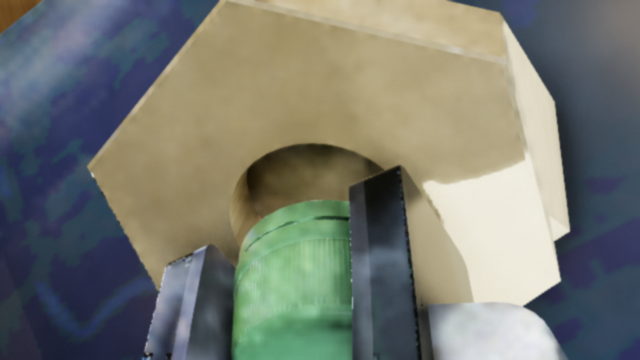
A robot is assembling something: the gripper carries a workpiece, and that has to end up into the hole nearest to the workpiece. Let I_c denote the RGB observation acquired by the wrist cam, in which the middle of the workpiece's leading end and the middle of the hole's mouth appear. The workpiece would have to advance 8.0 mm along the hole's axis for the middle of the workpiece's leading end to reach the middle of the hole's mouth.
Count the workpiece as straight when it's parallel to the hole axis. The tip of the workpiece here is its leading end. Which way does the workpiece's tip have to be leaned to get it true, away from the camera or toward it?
Away
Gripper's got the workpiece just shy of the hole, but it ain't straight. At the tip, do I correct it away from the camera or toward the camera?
Away
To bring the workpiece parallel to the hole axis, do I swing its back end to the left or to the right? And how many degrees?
12 degrees left
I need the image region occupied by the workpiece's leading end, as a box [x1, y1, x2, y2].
[239, 199, 409, 311]
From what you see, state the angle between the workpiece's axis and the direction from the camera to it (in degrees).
49
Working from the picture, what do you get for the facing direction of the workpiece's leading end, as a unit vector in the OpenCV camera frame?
[-0.02, -0.68, 0.73]
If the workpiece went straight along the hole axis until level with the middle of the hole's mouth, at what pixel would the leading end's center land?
(332, 228)
